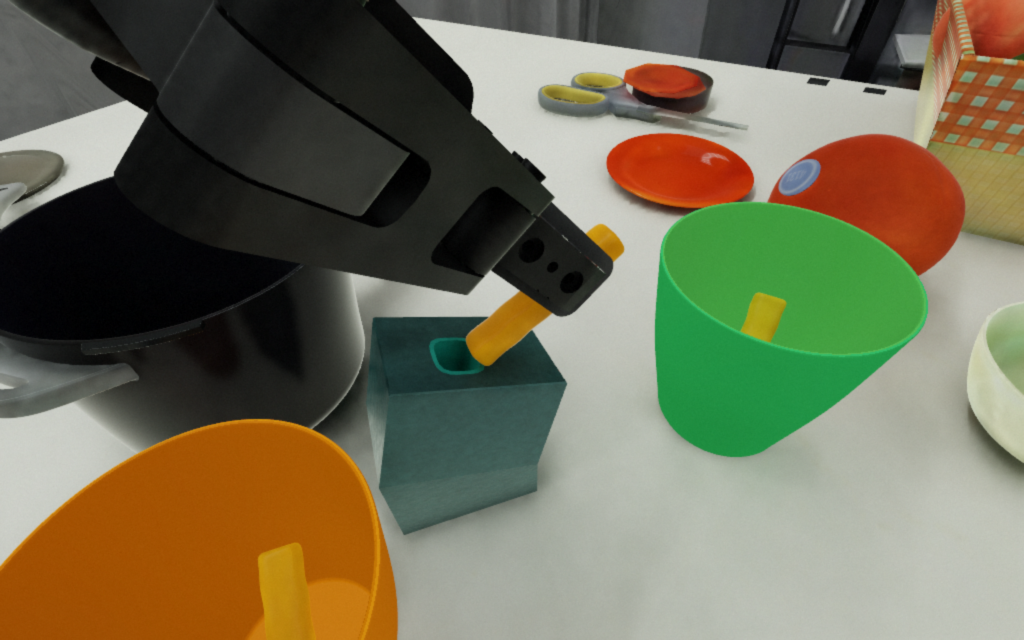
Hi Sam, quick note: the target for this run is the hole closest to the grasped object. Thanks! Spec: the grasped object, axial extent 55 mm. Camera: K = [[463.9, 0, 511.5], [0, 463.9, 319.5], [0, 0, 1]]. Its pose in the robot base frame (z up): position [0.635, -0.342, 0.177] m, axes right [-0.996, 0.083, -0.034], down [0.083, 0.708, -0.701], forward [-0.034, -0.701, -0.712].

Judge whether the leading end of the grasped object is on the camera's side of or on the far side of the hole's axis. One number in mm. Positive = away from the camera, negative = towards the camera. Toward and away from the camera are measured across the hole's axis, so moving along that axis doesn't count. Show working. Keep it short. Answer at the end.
Leading end at (474, 353), hole at (456, 355)
Gap along the axis ≈ 2.5 mm
Pushed straight in, it lands at (473, 359)
Its miss has a component of 0.9 px towards the camera
Scale that way ≈ 1.91 px/mm
Offset = 0.9 / 1.91 = 0.5 mm
=> -0.5
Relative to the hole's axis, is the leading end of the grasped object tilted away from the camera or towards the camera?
towards
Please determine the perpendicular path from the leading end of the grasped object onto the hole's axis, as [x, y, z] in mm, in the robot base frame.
[5.1, -1.4, 1.2]
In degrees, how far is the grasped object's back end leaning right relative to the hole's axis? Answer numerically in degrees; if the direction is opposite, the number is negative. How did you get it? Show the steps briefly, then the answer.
Leading end at (474, 353)
50 mm back along its center line: (600, 246)
If it were straight, that would be at (509, 198)
The difference has a component of 106.8 px right
At about 3.6 px/mm, that's 106.8 / 3.6 = 29.7 mm
Its back end leans asin(29.7 / 50) = 36° that way, so its leading end points left
=> +36
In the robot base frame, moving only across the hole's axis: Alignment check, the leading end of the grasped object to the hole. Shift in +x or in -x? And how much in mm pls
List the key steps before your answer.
Move right ≈ -5.4 mm, along [-0.96, 0.17, -0.24]
Move away from the camera ≈ 0.5 mm, along [-0.11, -0.96, -0.25]
x: -5.4 × -0.96 + 0.5 × -0.11 = 5.1 mm
=> +x, 5.1 mm
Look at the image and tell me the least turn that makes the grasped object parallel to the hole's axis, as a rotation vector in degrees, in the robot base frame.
[-10, 38, 6]
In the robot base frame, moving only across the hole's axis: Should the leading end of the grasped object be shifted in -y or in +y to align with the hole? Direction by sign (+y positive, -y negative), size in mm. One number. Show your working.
Move right ≈ -5.4 mm, along [-0.96, 0.17, -0.24]
Move away from the camera ≈ 0.5 mm, along [-0.11, -0.96, -0.25]
y: -5.4 × 0.17 + 0.5 × -0.96 = -1.4 mm
=> -1.4
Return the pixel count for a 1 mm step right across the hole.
3.2
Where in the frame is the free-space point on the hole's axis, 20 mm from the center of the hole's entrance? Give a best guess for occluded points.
(467, 300)
